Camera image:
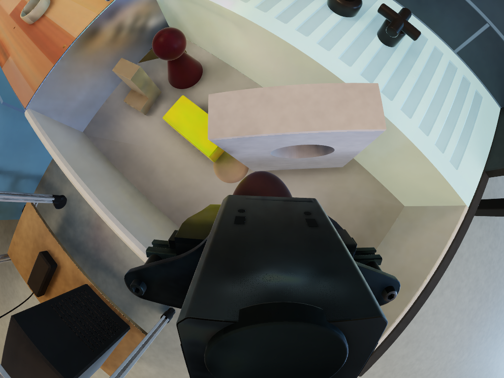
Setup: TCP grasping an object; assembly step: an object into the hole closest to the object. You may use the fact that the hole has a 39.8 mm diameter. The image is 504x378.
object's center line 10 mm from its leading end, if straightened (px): (261, 190)

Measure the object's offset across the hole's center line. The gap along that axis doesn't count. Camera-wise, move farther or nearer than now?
Farther

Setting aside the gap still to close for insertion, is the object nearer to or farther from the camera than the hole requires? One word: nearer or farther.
nearer
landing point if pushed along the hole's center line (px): (259, 150)

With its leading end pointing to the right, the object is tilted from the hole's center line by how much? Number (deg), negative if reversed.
-1
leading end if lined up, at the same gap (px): (303, 173)
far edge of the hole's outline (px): (300, 158)

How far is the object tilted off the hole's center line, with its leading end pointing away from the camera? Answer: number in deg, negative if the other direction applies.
+15

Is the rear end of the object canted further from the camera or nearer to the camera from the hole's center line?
nearer
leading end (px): (260, 172)
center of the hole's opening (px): (302, 152)
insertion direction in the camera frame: [-0.03, -1.00, 0.07]
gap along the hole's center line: 13.2 mm
